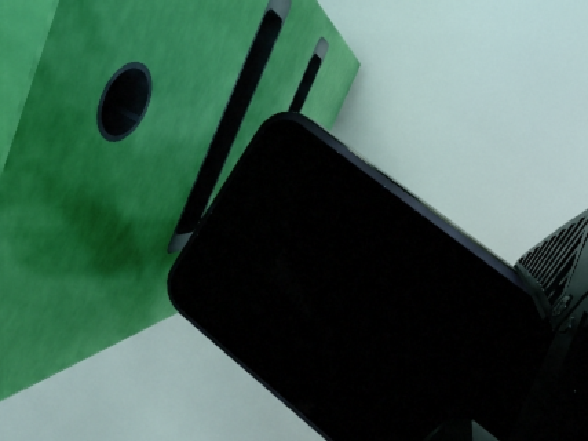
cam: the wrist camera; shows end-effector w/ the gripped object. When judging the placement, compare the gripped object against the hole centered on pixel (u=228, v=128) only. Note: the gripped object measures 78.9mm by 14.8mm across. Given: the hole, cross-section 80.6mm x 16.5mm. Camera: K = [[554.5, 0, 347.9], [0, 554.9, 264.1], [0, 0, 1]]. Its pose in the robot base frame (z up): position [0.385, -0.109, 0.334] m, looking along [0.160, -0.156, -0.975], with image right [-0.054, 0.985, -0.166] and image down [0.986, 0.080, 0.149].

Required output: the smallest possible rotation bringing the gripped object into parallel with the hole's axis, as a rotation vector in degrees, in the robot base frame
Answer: [-7, 3, 10]
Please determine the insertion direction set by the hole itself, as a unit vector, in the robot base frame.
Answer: [-0.39, -0.92, 0.00]
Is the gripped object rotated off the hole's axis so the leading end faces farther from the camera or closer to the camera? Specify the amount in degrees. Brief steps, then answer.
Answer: If it were straight, the gripped object would be seen about 71° from end-on
It's seen about 66° from end-on
Its rear end leans 71 - 66 = 5° closer to the camera, so its leading end points farther from the camera
Final answer: Farther, 5°
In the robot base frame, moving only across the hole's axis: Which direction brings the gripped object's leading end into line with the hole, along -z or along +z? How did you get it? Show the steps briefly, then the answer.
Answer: Move down in the image ≈ -22.6 mm, along [0.91, -0.38, 0.15]
Move farther from the camera ≈ 3.3 mm, along [0.14, -0.06, -0.99]
z: -22.6 × 0.15 + 3.3 × -0.99 = -6.7 mm
Final answer: -z
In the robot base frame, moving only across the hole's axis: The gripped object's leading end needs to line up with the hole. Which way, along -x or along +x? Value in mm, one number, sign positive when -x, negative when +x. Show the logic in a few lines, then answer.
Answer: Move down in the image ≈ -22.6 mm, along [0.91, -0.38, 0.15]
Move farther from the camera ≈ 3.3 mm, along [0.14, -0.06, -0.99]
x: -22.6 × 0.91 + 3.3 × 0.14 = -20.1 mm
Final answer: +20.1
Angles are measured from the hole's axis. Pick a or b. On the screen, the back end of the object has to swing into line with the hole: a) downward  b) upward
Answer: b
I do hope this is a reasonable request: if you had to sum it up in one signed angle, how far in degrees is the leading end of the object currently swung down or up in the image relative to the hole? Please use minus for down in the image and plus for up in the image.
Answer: +11°
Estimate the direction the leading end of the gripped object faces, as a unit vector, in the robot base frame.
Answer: [-0.53, -0.84, -0.13]
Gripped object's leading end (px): (221, 199)
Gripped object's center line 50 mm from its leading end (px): (335, 291)
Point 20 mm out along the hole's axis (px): (280, 153)
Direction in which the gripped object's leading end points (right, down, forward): [-0.77, -0.61, 0.17]
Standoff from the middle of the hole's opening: 9.7 mm
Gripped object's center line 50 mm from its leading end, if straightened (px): (353, 267)
